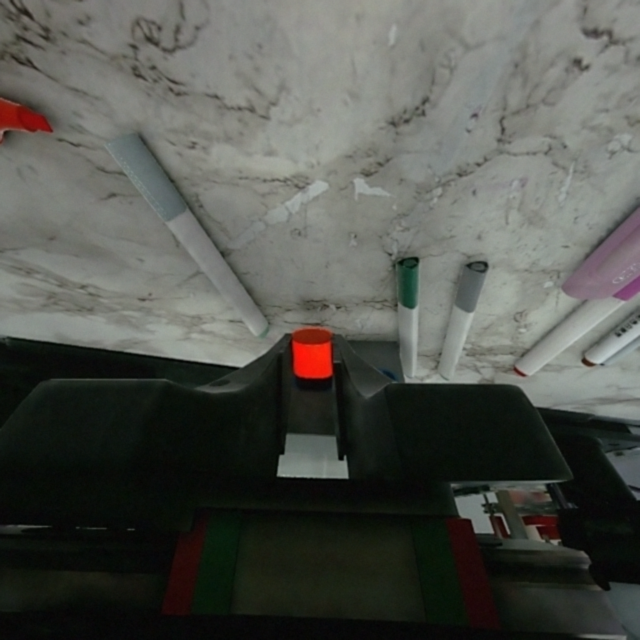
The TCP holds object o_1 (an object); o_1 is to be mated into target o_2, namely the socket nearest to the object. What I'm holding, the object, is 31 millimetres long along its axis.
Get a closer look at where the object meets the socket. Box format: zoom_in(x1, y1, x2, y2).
zoom_in(270, 320, 370, 420)
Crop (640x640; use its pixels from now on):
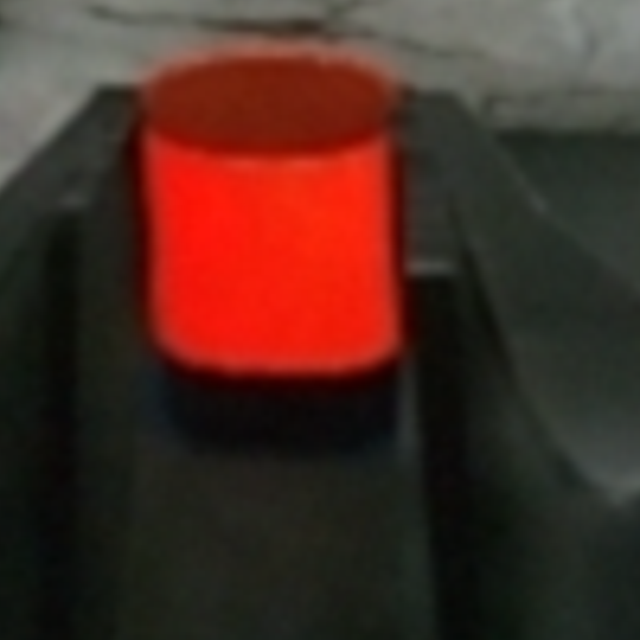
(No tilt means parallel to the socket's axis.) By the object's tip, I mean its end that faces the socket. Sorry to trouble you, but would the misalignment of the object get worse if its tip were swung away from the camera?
No
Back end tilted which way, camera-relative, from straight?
Away from the camera.
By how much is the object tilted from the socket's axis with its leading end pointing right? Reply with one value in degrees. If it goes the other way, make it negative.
-1
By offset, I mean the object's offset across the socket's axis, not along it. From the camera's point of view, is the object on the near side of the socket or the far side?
The far side.
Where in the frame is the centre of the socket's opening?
(286, 376)
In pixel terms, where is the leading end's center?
(282, 306)
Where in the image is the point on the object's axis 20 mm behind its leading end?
(274, 179)
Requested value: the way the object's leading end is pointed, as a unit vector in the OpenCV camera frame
[0.03, 0.76, 0.65]
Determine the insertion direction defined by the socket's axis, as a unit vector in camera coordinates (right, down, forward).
[0.03, 0.68, 0.74]
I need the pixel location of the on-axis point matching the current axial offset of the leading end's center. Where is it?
(282, 336)
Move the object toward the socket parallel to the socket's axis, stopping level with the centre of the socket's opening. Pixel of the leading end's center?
(286, 348)
